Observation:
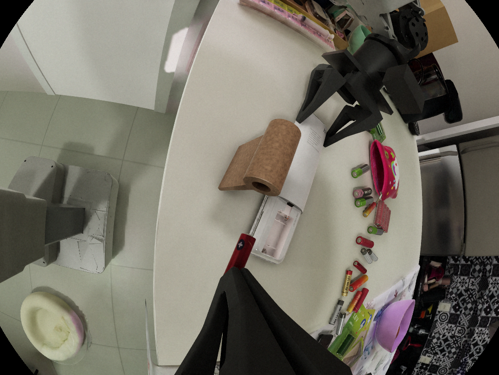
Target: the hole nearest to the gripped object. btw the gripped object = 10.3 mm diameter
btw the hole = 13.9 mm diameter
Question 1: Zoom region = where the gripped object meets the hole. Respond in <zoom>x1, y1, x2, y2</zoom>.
<zoom>190, 150, 320, 280</zoom>
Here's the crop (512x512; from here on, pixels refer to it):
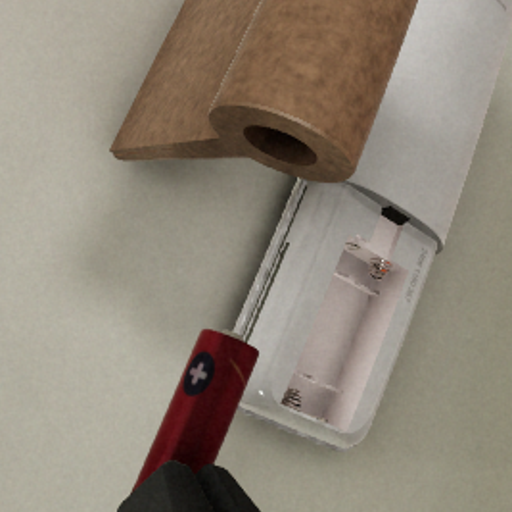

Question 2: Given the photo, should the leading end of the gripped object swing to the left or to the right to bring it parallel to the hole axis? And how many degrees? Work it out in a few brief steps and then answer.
Leading end at [233, 333]
20 mm back along its center line: [185, 448]
If it were straight, that would be at [184, 448]
The difference has a component of 1.2 px to the right
At about 6.41 px/mm, that's 1.2 / 6.41 = 0.2 mm
Its tail end leans asin(0.2 / 20) = 1° that way, so its leading end points to the left
Answer: right, 1°

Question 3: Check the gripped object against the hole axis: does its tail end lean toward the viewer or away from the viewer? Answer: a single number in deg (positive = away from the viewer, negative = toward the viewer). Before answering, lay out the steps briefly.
If it were straight, the gripped object would be seen about 85° from end-on
It's seen about 83° from end-on
Its tail end leans 85 - 83 = 2° toward the viewer, so its leading end points away from the viewer
Answer: -2

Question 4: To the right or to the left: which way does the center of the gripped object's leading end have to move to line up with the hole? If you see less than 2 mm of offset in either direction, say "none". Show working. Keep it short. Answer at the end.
Leading end at [233, 333], hole at [279, 146]
Gap along the axis ≈ 32.6 mm
Pushed straight in, it lands at [308, 154]
Its miss has a component of 29.6 px to the right
Scale that way ≈ 5.86 px/mm
Offset = 29.6 / 5.86 = 5.1 mm
Answer: left
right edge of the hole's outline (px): [317, 161]
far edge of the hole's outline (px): [275, 158]
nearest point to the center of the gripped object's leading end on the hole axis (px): [204, 321]
